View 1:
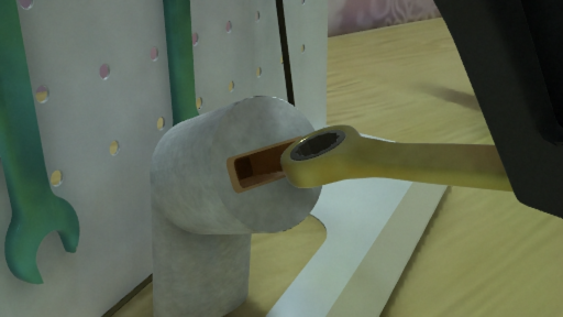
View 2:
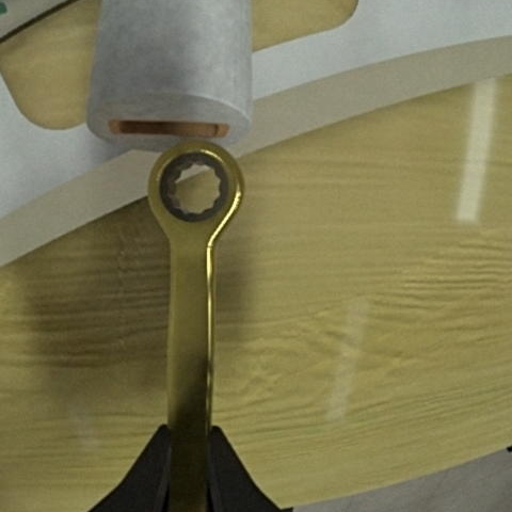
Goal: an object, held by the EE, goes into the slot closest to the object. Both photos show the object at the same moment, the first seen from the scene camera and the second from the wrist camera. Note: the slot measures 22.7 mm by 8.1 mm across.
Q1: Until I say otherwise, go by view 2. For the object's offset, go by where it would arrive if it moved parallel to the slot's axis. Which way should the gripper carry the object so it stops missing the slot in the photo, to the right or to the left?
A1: It should carry it to the left.
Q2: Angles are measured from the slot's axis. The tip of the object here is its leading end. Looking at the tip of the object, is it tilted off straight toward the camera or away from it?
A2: Toward
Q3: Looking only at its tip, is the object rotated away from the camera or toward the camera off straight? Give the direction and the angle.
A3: Toward the camera, 9.2°
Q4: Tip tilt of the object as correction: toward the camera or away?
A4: As correction, the tip should be tilted 9.2° away from the camera.
